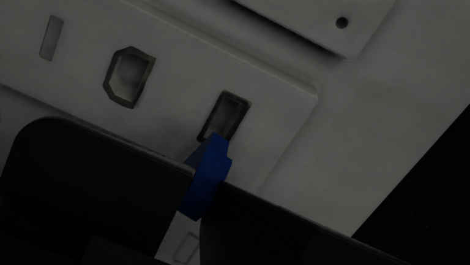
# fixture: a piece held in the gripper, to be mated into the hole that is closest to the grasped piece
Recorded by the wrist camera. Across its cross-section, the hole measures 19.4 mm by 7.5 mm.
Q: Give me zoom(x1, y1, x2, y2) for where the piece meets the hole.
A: zoom(100, 40, 290, 230)
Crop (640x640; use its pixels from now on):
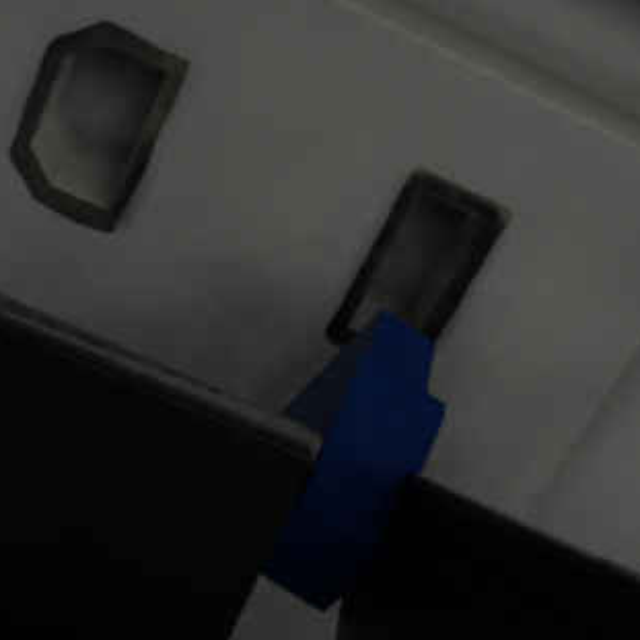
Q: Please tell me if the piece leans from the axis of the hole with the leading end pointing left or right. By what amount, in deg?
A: 1 degree right
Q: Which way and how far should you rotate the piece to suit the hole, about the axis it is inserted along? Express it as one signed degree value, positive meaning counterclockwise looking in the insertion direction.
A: +11°
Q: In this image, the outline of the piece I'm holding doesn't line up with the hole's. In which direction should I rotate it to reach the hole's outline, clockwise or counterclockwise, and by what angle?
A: Counterclockwise, 11°.
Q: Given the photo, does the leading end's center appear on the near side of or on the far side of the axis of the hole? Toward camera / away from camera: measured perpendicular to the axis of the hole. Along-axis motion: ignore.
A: far side
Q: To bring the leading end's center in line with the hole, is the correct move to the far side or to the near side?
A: near side
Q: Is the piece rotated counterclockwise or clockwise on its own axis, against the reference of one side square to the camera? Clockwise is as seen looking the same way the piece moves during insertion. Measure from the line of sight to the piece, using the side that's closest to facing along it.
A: clockwise
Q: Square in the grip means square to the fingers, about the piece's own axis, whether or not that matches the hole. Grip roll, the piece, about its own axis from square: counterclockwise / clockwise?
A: clockwise
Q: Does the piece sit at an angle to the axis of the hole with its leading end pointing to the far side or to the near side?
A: near side
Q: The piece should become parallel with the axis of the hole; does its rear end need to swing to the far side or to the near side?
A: near side
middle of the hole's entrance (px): (414, 277)
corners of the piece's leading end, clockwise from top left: (382, 307), (436, 344), (331, 448), (278, 414)
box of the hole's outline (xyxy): [344, 191, 487, 358]
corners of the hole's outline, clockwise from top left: (422, 191), (487, 222), (406, 358), (344, 330)
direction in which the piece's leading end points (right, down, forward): [0.10, -0.58, 0.81]
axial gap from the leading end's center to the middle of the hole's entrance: 11.3 mm
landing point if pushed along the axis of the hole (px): (368, 321)
